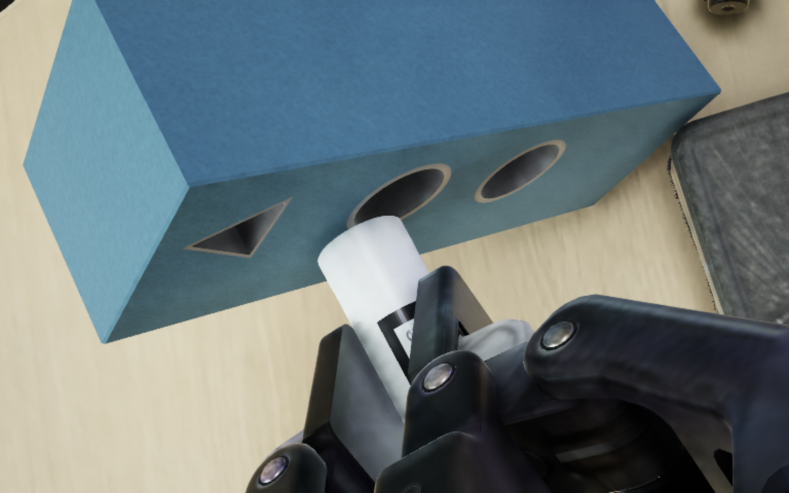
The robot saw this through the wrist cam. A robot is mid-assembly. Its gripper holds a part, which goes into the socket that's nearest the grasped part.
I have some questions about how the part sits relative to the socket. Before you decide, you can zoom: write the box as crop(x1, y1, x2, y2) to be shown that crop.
crop(170, 100, 470, 400)
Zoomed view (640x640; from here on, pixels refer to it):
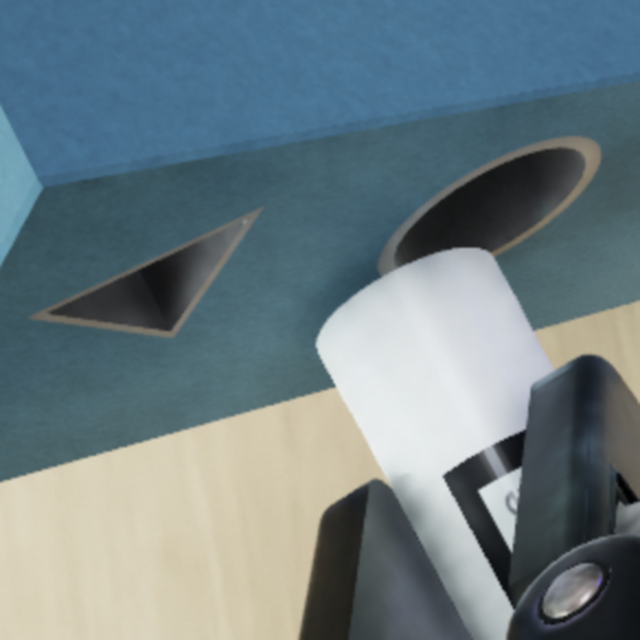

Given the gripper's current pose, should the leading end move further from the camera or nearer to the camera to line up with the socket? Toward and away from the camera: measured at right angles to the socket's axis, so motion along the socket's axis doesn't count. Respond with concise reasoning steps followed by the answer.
Leading end at (403, 300), socket at (490, 213)
Gap along the axis ≈ 2.3 mm
Pushed straight in, it lands at (392, 280)
Its miss has a component of 9.1 px further from the camera
Scale that way ≈ 3.66 px/mm
Offset = 9.1 / 3.66 = 2.5 mm
=> nearer
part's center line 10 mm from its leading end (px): (453, 393)
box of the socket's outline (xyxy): [394, 147, 585, 275]
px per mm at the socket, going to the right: 11.1
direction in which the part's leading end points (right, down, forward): [-0.46, -0.84, 0.30]
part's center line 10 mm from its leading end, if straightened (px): (455, 392)
